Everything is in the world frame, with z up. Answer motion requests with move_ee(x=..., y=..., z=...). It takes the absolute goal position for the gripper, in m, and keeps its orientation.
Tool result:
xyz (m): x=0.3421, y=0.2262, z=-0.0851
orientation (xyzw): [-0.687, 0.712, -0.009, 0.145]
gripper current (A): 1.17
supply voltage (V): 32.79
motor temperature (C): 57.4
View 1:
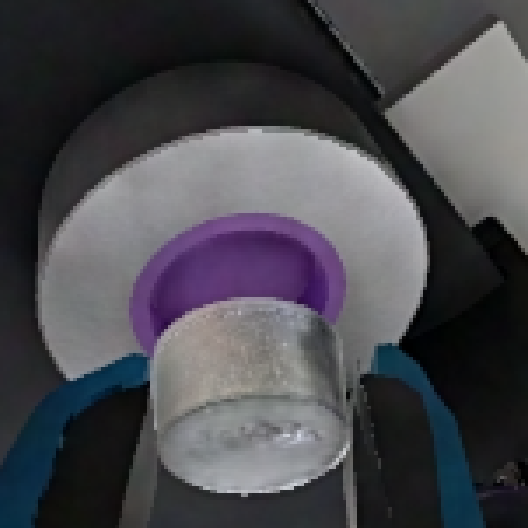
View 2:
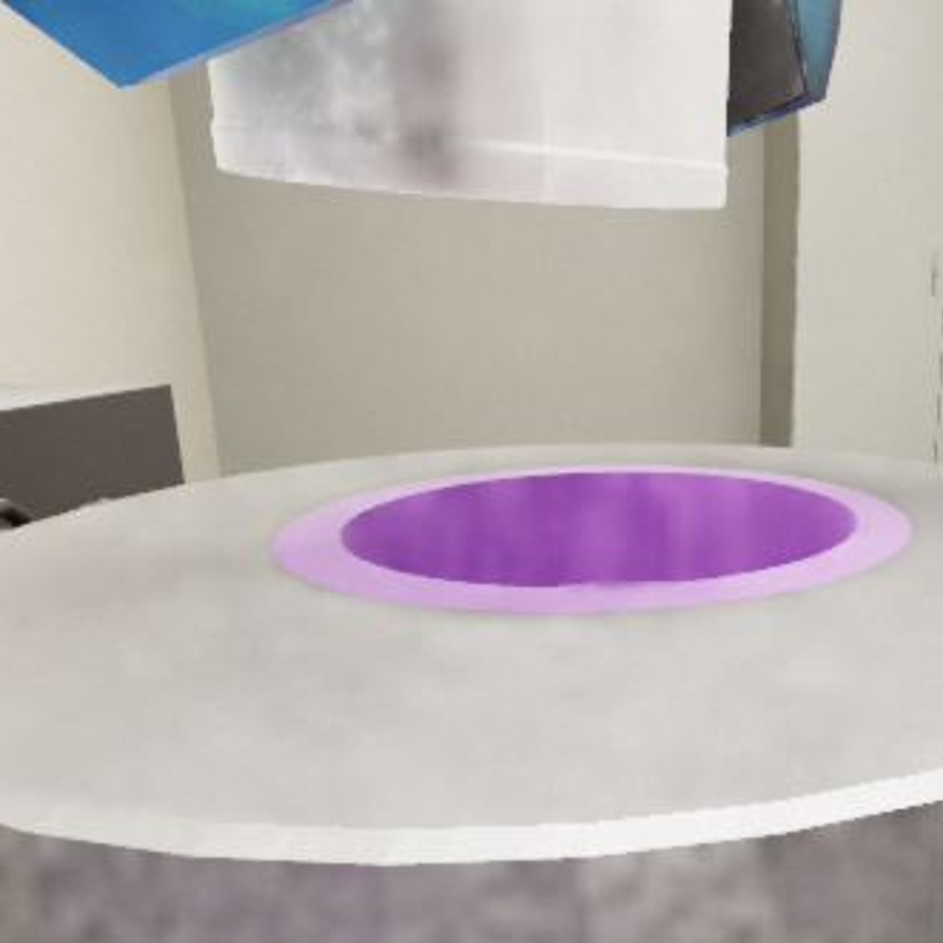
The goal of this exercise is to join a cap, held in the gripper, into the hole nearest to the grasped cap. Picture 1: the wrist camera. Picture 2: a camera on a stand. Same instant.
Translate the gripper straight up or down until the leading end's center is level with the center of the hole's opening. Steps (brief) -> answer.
Now at x=0.3421, y=0.2262, z=-0.0851
Move by x=0.0000, y=0.0000, z=-0.0289
x: 0.3421 + 0.0000 = 0.3421
y: 0.2262 + 0.0000 = 0.2262
z: -0.0851 - 0.0289 = -0.1140
=> move_ee(x=0.3421, y=0.2262, z=-0.1140)
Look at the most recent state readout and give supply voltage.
32.79 V
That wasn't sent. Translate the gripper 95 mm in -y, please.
move_ee(x=0.3421, y=0.1312, z=-0.0851)
